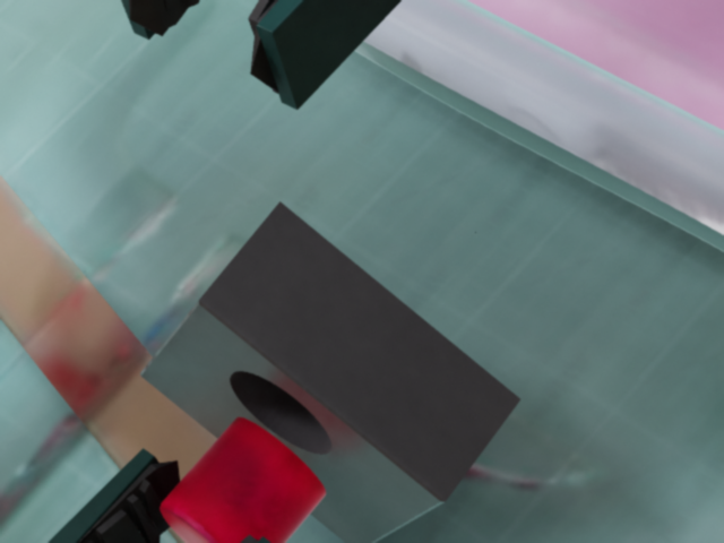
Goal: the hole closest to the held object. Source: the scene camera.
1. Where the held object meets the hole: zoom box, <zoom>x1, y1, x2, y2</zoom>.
<zoom>160, 273, 430, 543</zoom>
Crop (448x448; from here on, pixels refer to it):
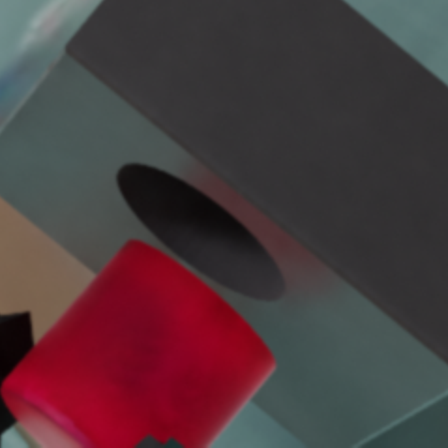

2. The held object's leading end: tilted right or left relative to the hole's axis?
right

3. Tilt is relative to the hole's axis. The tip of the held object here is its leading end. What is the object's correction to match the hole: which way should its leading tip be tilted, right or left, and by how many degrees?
Left, 3 degrees

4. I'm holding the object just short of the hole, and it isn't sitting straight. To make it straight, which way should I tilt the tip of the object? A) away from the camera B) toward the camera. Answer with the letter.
A

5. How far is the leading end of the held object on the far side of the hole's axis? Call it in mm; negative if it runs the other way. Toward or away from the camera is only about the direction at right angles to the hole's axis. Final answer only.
1.1

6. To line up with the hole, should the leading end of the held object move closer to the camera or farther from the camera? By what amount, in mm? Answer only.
closer, 1.1 mm

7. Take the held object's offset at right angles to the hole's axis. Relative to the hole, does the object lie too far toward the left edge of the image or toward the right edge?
It lies too far toward the right edge.

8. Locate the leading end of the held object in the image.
(201, 304)

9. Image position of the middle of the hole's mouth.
(200, 232)

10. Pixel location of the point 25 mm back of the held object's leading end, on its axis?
(88, 433)

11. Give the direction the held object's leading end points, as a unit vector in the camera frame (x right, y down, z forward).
[0.64, -0.72, 0.27]

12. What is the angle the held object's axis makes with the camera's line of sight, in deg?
79°

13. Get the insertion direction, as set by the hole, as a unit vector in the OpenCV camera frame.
[0.58, -0.73, 0.38]

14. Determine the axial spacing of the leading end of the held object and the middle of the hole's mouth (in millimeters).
8.1 mm

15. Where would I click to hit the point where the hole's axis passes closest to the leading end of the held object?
(167, 274)

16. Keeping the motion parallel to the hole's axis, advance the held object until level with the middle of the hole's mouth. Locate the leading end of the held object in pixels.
(234, 262)

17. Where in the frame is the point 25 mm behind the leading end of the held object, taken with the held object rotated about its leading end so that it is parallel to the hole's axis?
(98, 437)
